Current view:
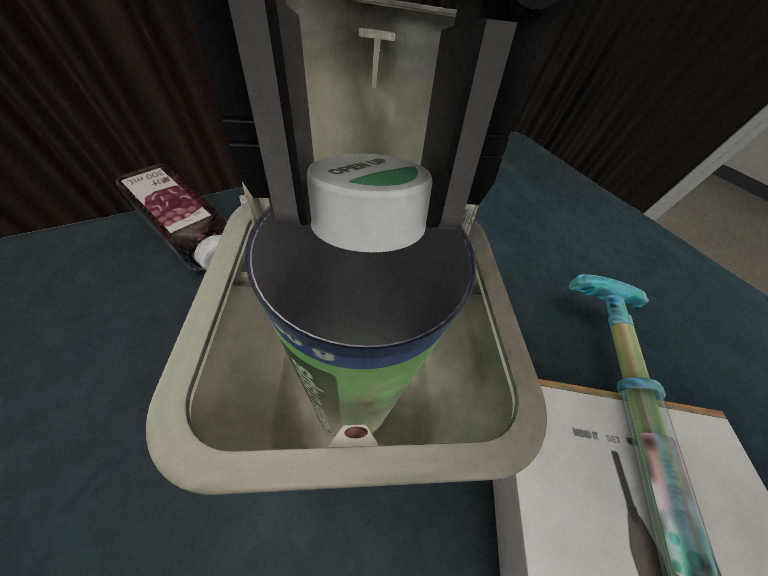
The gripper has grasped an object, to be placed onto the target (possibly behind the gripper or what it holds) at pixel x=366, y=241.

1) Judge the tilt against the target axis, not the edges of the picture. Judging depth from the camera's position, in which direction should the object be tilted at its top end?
Toward the camera's position

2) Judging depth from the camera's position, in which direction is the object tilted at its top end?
Away from the camera's position

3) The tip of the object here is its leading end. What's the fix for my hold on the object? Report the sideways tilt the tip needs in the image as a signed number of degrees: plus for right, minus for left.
-3°
